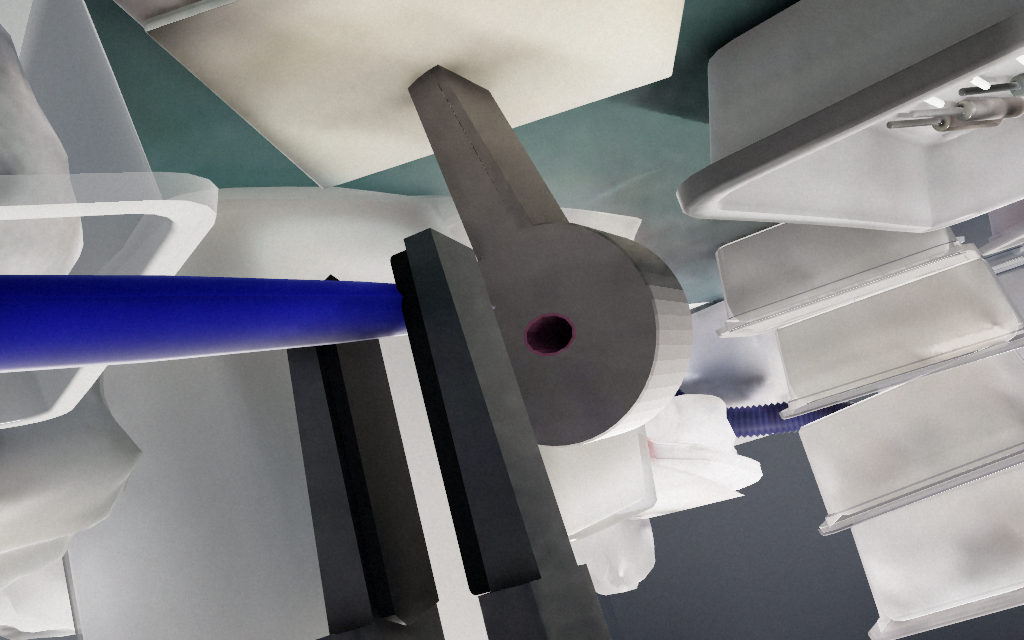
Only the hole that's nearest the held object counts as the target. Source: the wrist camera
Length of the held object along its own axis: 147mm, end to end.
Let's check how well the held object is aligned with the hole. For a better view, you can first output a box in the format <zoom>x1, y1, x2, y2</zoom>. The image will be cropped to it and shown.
<zoom>440, 220, 600, 380</zoom>
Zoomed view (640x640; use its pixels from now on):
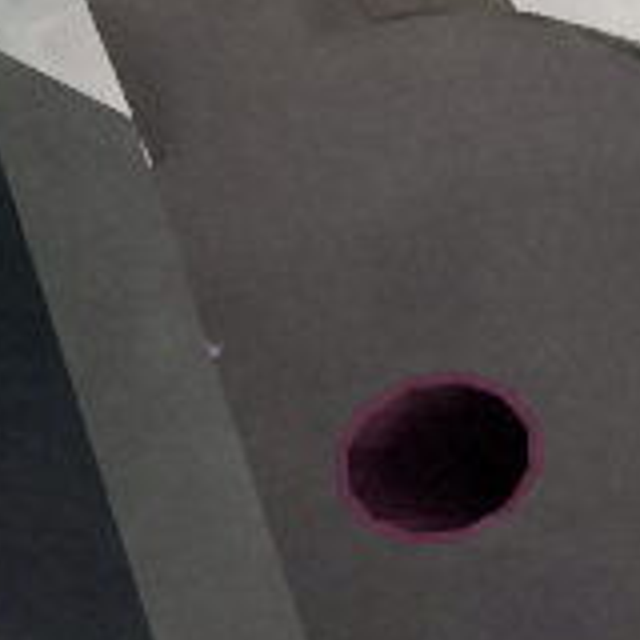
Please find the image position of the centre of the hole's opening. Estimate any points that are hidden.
[436, 458]
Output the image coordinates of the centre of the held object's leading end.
[214, 350]
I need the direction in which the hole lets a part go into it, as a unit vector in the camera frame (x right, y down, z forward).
[0.45, 0.02, 0.89]
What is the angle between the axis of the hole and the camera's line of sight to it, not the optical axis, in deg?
25
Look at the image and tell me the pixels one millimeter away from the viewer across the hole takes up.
17.5
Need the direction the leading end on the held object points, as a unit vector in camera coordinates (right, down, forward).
[0.33, -0.03, 0.94]
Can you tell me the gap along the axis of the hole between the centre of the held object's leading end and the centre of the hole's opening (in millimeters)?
25
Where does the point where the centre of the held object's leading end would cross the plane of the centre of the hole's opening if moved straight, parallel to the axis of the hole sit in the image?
[440, 364]
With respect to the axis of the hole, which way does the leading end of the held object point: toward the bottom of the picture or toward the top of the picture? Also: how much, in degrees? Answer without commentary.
2° up
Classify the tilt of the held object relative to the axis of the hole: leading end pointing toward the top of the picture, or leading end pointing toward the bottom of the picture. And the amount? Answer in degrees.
2° up
